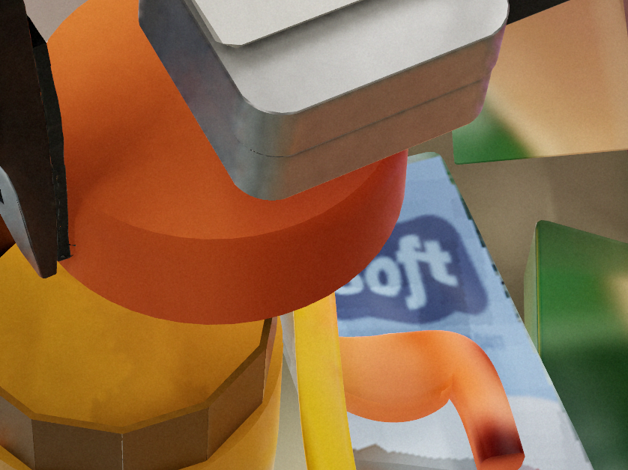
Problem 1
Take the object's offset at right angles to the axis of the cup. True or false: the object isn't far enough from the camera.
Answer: False

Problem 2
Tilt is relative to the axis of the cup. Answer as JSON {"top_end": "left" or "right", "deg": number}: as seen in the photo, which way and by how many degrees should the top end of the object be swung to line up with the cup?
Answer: {"top_end": "right", "deg": 2}

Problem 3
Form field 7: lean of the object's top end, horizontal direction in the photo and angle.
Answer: Left, 2°

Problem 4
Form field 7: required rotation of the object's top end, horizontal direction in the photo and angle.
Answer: Right, 2°

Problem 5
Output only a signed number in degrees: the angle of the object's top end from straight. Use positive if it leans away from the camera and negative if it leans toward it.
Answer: 5

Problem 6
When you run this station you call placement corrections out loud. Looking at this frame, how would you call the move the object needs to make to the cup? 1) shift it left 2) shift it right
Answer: 1

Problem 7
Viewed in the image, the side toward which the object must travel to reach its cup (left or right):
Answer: Left
